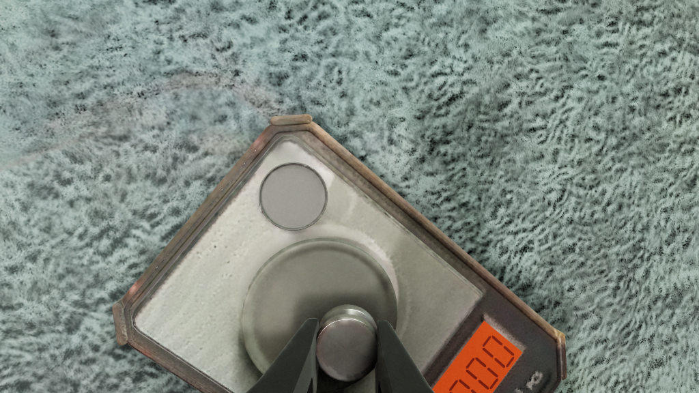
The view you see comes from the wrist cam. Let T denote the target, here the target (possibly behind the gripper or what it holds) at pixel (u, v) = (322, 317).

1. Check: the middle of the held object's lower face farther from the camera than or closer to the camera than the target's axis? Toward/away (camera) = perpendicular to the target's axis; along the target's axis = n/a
farther

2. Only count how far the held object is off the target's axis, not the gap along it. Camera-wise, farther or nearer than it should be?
Farther

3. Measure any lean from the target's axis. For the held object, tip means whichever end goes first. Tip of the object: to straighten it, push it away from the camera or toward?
Toward

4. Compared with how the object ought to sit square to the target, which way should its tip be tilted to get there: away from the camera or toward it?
Toward it

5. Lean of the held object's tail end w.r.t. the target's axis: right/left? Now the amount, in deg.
left, 11.0 degrees

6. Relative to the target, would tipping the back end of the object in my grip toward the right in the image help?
Yes

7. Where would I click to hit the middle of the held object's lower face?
[347, 333]

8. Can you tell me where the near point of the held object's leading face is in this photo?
[337, 305]

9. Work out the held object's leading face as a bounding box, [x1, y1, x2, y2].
[318, 304, 377, 362]

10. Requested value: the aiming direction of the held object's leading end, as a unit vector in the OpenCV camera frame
[0.02, -0.05, 1.00]

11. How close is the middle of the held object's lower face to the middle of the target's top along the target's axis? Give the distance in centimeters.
0.35 cm

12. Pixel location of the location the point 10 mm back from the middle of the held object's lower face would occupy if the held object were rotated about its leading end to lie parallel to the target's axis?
[354, 348]

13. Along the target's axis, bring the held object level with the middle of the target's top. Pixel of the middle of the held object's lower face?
[345, 328]
